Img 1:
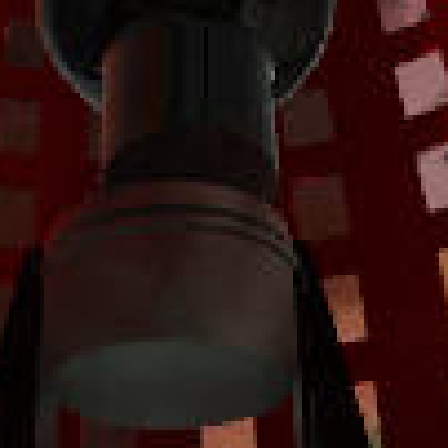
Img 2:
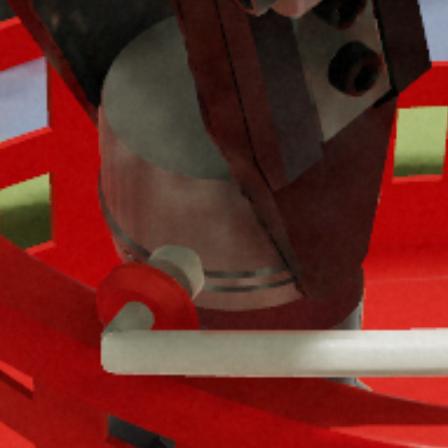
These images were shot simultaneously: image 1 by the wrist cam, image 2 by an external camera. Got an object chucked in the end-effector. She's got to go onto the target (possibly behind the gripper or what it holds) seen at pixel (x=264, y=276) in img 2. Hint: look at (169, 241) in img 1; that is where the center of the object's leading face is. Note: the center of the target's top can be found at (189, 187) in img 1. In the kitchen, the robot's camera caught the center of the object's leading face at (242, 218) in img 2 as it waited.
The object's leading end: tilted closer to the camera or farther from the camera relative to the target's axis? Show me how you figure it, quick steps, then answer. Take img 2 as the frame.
If it were straight, the object would be seen about 52° from end-on
It's seen about 46° from end-on
Its rear end leans 52 - 46 = 6° closer to the camera, so its leading end points farther from the camera
Answer: Farther
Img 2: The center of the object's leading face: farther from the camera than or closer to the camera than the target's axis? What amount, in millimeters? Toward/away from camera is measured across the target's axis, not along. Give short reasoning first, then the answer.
Img 2: leading end at (242, 218), target at (264, 276)
Img 1: leading end at (169, 241), target at (189, 187)
Let g be the gap along the axis, d the offset away from img 2's camera, and s the offset to the right in img 2
s ≈ -2.8 mm
In img 2 it looks 6.0 mm out along the axis: 0.78 g + 0.63 d = 6.0
In img 1 it looks 6.4 mm out along the axis: 0.77 g - 0.42 d - 0.47 s = 6.4
Solving: g = 7.0 mm, d = 0.8 mm
Answer: Farther, 0.8 mm
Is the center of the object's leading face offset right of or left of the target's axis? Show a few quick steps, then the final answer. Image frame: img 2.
Leading end at (242, 218), target at (264, 276)
Gap along the axis ≈ 7.0 mm
Pushed straight on, it lands at (239, 269)
Its miss has a component of 25.7 px left
Scale that way ≈ 9.22 px/mm
Offset = 25.7 / 9.22 = 2.8 mm
Answer: Left
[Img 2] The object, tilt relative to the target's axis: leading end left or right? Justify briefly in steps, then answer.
Leading end at (242, 218)
10 mm back along its center line: (237, 150)
If it were straight, that would be at (246, 145)
The difference has a component of 9.2 px left
At about 9.38 px/mm, that's 9.2 / 9.38 = 1.0 mm
Its rear end leans asin(1.0 / 10) = 6° that way, so its leading end points right
Answer: Right
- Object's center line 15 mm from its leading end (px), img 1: (171, 358)
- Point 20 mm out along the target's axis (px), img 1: (191, 327)
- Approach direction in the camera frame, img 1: [0.02, -0.84, 0.55]
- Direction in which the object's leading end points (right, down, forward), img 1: [0.01, -0.90, 0.43]
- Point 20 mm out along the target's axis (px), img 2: (273, 129)
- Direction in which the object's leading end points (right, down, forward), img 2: [0.06, 0.72, 0.69]
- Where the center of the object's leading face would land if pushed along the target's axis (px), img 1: (168, 195)
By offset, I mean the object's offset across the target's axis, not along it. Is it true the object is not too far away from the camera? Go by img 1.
No
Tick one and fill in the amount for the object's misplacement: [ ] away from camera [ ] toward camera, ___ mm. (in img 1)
Away from camera, 1.5 mm
